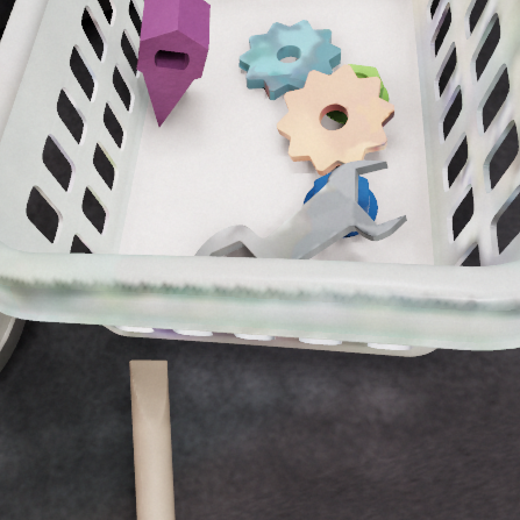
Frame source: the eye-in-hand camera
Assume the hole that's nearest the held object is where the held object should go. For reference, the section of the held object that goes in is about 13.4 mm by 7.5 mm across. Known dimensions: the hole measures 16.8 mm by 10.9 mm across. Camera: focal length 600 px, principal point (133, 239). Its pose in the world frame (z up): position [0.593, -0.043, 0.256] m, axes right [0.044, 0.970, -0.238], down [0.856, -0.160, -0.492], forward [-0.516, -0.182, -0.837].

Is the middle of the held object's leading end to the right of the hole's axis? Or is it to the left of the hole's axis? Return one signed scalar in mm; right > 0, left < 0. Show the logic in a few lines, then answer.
Leading end at (148, 361), hole at (171, 60)
Gap along the axis ≈ 149.7 mm
Pushed straight in, it lands at (171, 56)
Its miss has a component of 0.9 px left
Scale that way ≈ 2.1 px/mm
Offset = 0.9 / 2.1 = 0.4 mm
Answer: -0.4

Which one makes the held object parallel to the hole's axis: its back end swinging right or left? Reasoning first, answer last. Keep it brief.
Leading end at (148, 361)
30 mm back along its center line: (152, 448)
If it were straight, that would be at (141, 448)
The difference has a component of 10.8 px right
At about 3.04 px/mm, that's 10.8 / 3.04 = 3.6 mm
Its back end leans asin(3.6 / 30) = 7° that way, so its leading end points left
Answer: Left

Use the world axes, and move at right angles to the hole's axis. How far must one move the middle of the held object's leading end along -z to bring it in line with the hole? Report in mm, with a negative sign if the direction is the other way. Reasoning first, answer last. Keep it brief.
Move right ≈ 0.4 mm, along [0.13, 0.96, -0.24]
Move to the far side ≈ 2.0 mm, along [-0.03, -0.24, -0.97]
z: 0.4 × -0.24 + 2.0 × -0.97 = -2.0 mm
Answer: 2.0

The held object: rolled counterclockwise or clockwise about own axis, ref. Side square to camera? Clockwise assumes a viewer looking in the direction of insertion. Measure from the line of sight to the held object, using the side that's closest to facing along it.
Clockwise

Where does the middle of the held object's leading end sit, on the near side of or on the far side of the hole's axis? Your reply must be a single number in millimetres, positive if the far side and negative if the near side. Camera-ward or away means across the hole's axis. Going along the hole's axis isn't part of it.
-2.0

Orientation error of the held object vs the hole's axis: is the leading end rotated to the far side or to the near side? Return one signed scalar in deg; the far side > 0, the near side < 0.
3

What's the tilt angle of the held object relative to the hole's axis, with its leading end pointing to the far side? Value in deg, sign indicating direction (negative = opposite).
3

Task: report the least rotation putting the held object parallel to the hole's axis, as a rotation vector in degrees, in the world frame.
[0, 1, -7]

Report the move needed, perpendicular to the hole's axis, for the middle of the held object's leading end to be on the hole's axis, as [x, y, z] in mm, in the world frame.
[0.0, -0.1, -2.0]
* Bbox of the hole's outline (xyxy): [154, 49, 189, 69]
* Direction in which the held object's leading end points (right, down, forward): [-0.03, -0.85, 0.53]
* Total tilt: 7°
